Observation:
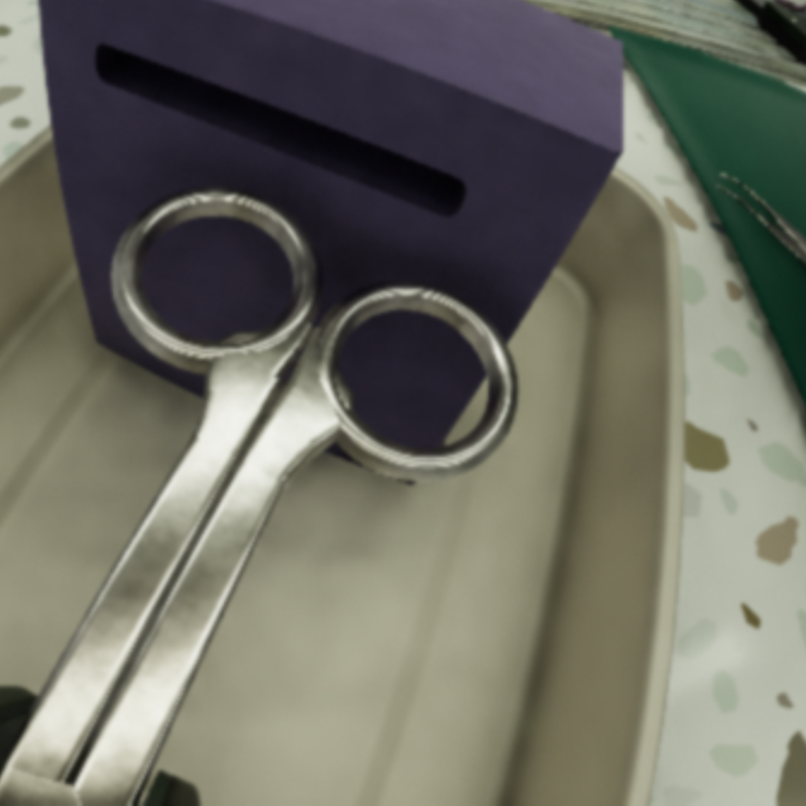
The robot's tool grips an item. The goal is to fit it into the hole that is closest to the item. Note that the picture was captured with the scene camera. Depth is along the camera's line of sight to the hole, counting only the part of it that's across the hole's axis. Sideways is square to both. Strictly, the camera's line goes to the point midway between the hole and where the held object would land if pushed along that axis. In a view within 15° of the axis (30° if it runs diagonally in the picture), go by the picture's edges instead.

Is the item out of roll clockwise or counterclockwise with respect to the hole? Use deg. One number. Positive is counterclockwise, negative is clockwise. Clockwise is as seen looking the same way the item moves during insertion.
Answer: -5

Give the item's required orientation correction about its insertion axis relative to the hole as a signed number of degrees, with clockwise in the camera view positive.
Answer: -5°

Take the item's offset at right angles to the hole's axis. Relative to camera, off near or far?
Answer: Far

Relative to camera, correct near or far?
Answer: Near

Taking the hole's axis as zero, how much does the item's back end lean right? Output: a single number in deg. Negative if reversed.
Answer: -1
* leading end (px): [358, 250]
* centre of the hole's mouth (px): [259, 122]
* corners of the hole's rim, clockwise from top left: [94, 40], [471, 183], [455, 221], [96, 79]
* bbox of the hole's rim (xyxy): [94, 40, 471, 221]
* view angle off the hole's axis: 43°
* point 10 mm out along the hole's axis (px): [220, 163]
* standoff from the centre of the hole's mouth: 2.5 mm
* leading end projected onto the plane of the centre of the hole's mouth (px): [364, 239]
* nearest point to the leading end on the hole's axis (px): [250, 131]
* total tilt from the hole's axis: 1°
